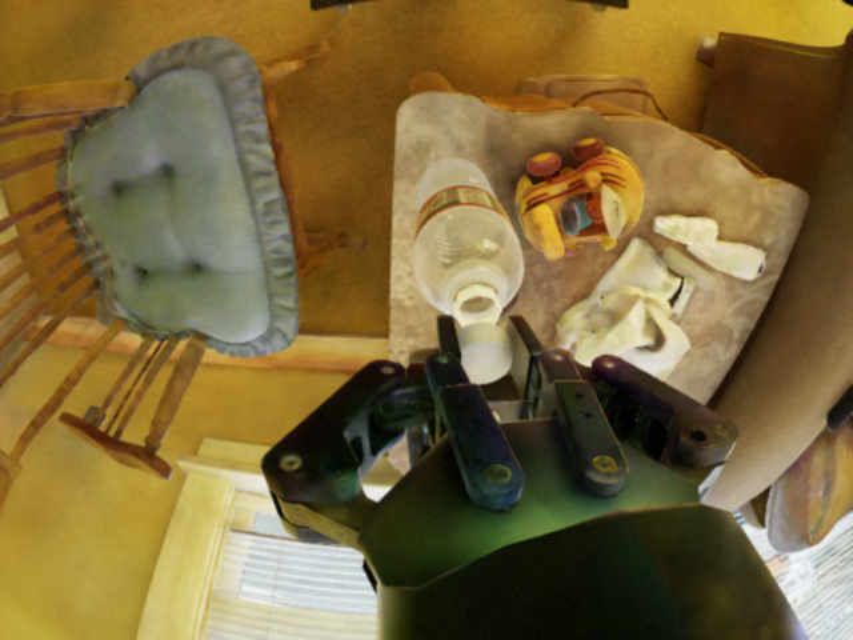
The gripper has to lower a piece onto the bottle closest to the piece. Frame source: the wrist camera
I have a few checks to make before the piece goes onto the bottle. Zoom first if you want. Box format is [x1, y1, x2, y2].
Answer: [410, 280, 550, 420]
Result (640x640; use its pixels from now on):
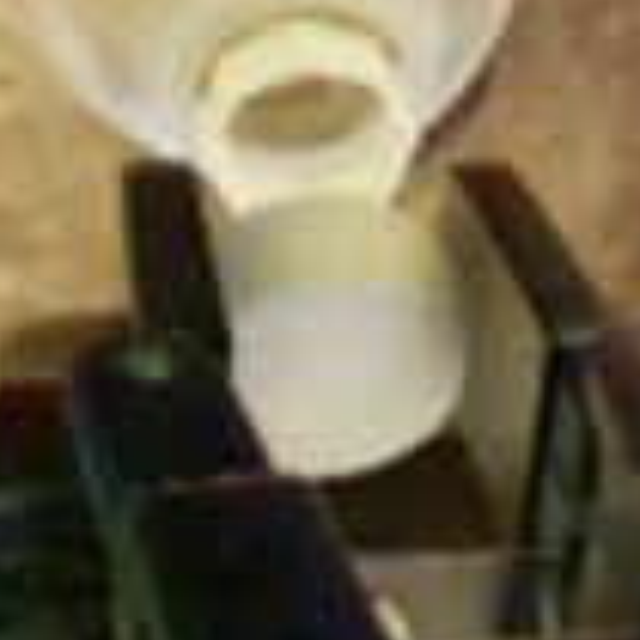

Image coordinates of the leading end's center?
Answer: [314, 308]

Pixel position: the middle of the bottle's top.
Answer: [310, 149]

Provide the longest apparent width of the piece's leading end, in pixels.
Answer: 286 px

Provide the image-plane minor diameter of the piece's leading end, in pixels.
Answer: 217 px

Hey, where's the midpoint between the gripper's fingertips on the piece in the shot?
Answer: [310, 253]

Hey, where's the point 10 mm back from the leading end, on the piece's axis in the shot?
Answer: [327, 375]

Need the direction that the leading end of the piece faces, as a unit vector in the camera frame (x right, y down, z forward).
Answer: [-0.02, -0.58, 0.82]

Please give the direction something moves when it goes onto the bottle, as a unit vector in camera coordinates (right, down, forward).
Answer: [-0.01, -0.60, 0.80]

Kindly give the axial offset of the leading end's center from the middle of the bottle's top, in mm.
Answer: 18.1 mm

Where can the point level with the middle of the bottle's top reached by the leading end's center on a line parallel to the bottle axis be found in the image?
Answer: [295, 195]

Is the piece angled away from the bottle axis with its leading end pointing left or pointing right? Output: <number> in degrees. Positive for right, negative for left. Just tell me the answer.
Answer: -1

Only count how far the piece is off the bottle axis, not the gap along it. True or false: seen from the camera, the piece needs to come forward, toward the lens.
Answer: True

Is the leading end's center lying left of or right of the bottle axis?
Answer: left

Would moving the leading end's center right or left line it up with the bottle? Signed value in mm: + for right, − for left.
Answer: 2.4

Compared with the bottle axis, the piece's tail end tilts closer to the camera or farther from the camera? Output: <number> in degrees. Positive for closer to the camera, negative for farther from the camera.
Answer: 1
